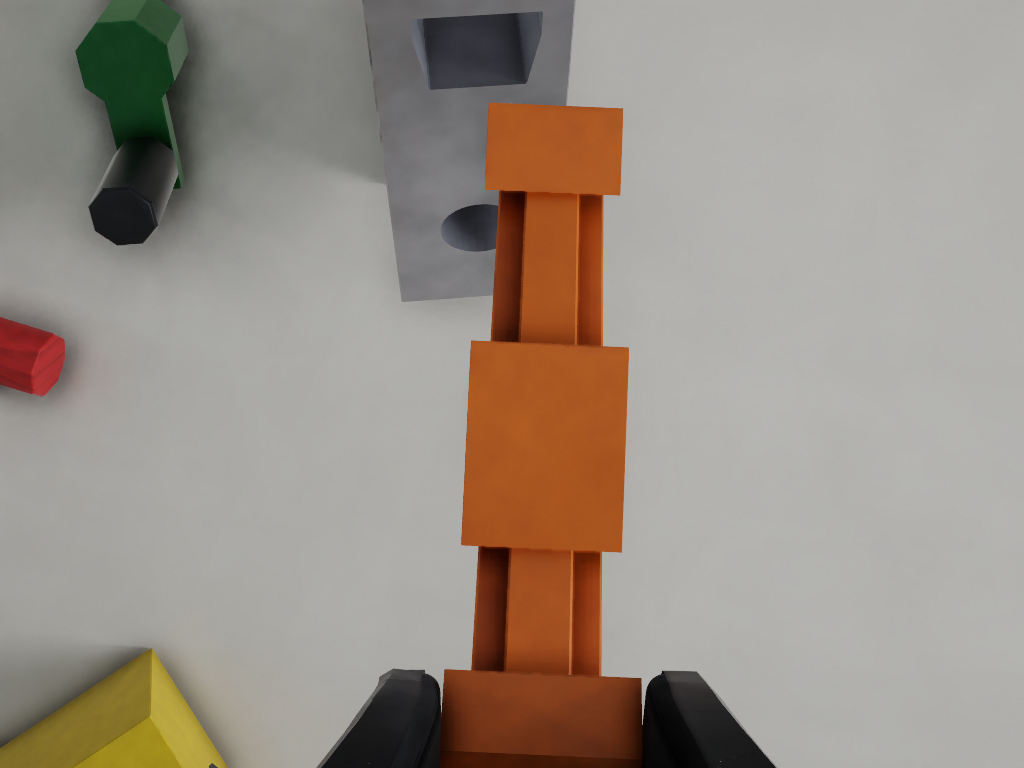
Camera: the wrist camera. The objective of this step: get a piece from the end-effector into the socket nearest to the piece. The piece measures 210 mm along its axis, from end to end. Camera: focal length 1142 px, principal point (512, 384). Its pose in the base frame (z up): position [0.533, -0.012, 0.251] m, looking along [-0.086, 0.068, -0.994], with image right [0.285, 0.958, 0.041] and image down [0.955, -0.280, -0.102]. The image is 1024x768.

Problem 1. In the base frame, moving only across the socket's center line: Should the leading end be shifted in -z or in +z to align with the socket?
-z
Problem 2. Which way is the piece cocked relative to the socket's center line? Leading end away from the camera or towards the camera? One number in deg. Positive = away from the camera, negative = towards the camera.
1
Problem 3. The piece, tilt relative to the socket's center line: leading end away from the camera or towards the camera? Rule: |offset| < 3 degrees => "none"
none
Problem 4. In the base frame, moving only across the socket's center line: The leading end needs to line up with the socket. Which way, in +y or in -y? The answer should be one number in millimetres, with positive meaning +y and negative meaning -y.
-10.1
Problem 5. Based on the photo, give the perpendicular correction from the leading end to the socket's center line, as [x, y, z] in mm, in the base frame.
[0.6, -10.1, -6.3]
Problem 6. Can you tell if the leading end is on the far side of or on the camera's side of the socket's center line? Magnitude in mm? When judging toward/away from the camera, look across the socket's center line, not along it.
Camera's side, 5.8 mm
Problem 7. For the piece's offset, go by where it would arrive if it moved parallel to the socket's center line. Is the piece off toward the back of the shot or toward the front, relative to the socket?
Toward the front
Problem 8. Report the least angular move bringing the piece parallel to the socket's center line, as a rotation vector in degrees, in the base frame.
[-3, 1, 7]
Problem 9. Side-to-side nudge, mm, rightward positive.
-10.4 mm
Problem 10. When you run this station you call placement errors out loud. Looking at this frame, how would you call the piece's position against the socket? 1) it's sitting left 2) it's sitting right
2
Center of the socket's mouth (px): (477, 52)
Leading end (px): (553, 138)
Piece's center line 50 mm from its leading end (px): (544, 429)
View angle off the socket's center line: 46 degrees
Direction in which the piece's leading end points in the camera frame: [0.04, -0.88, 0.47]
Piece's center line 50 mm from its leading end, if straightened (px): (596, 429)
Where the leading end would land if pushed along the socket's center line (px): (535, 18)
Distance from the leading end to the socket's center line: 11.9 mm
